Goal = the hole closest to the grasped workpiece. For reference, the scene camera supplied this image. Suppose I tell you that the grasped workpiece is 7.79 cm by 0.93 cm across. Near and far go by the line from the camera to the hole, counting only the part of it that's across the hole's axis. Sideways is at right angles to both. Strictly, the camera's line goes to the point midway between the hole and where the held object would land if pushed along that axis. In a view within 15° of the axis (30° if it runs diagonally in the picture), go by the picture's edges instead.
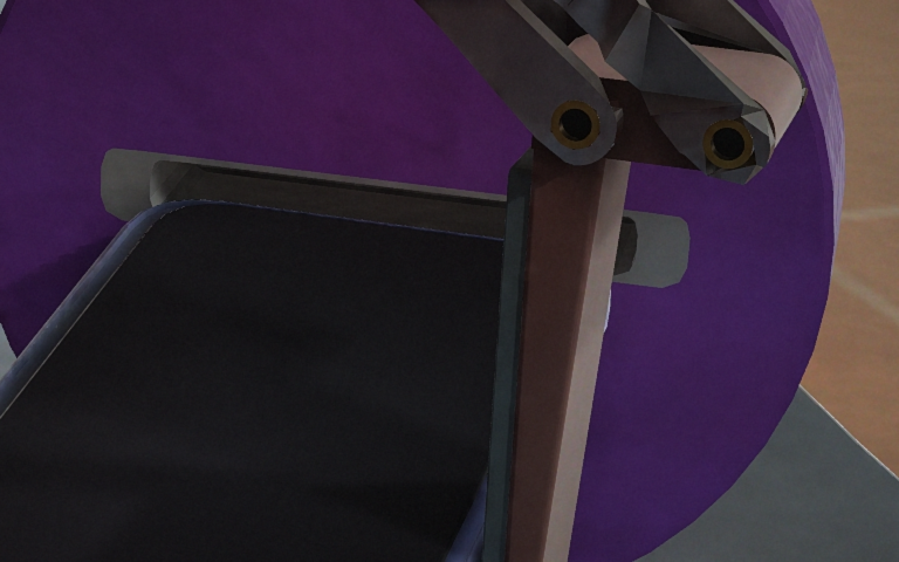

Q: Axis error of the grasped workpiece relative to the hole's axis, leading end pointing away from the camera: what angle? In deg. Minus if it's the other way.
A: -9

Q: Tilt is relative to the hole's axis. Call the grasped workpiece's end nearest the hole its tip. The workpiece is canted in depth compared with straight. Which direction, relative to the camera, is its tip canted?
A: Toward the camera
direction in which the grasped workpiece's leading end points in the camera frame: [0.26, -0.46, 0.85]
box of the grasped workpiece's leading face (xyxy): [187, 197, 585, 288]

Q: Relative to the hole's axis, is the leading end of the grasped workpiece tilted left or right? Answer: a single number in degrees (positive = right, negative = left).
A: 1
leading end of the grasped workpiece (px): [383, 242]
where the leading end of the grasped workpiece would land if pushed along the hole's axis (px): [389, 230]
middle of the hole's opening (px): [390, 217]

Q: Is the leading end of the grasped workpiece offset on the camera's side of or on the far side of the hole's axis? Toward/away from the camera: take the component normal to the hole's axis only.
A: far side

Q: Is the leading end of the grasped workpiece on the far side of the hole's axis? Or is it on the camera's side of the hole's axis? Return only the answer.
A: far side
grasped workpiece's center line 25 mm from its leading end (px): [336, 316]
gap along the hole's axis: 5.4 mm

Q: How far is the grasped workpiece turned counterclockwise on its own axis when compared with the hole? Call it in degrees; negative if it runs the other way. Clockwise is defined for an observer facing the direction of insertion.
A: 1
